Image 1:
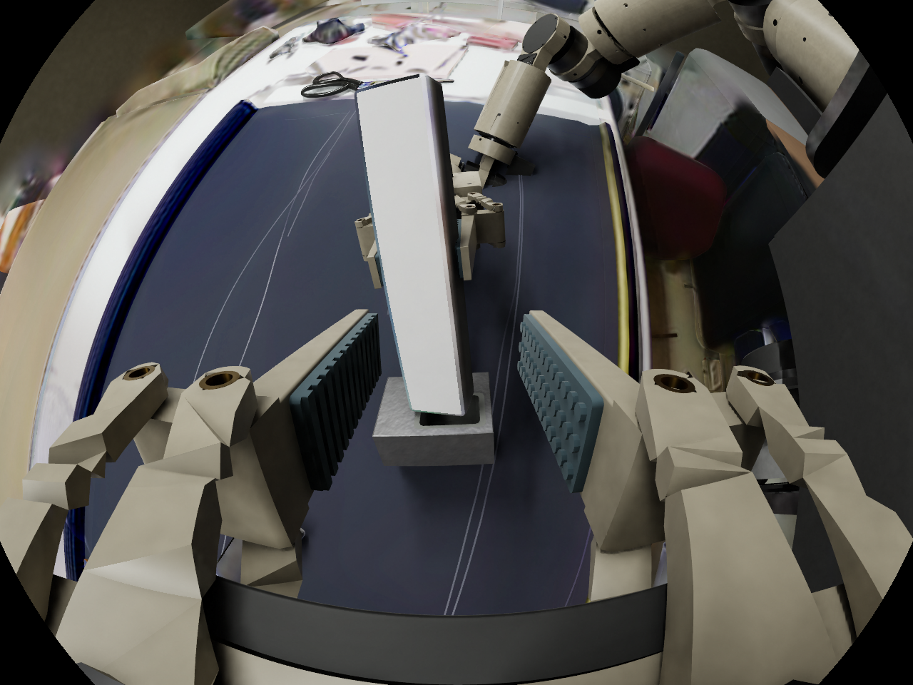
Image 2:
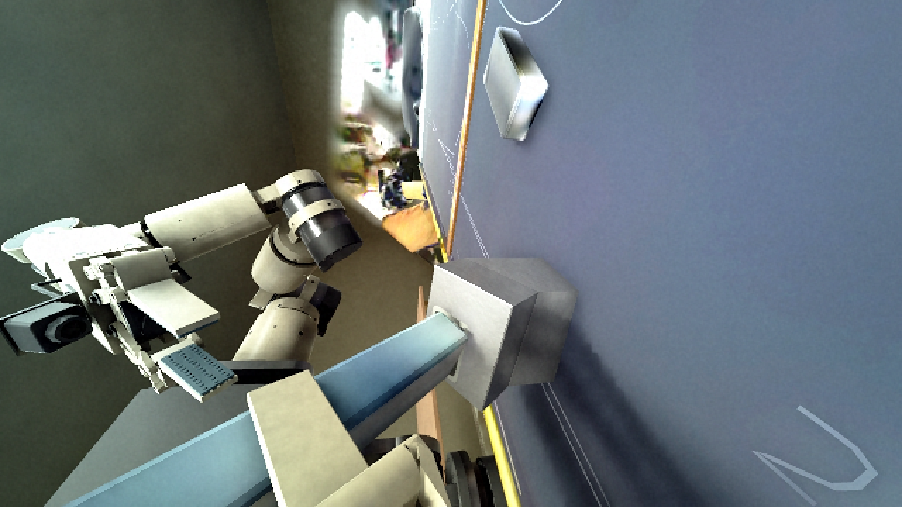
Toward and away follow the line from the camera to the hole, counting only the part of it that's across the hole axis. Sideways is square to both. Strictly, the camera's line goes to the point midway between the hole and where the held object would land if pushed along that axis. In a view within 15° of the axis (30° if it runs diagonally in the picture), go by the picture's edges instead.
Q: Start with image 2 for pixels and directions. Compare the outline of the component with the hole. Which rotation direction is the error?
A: Clockwise
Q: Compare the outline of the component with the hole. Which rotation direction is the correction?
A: Counterclockwise
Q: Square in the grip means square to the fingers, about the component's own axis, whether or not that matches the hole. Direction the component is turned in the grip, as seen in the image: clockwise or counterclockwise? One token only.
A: clockwise
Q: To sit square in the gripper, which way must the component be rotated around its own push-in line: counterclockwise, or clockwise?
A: It must be rotated counterclockwise, by 12 degrees.
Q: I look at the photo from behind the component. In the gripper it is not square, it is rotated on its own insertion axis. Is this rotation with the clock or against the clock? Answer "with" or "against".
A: with
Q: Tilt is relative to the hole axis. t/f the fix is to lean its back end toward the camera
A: false
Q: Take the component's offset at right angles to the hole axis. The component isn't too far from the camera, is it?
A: No, it isn't.
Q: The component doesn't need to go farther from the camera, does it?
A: Yes, it does.
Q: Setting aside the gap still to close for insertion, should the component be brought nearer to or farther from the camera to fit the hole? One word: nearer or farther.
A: farther
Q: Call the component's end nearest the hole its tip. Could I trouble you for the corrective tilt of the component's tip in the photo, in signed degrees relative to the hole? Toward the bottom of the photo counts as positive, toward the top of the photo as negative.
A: +3°
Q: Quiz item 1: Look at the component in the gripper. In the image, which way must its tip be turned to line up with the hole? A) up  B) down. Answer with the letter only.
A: B
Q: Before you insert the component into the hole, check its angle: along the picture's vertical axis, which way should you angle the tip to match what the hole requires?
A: Down
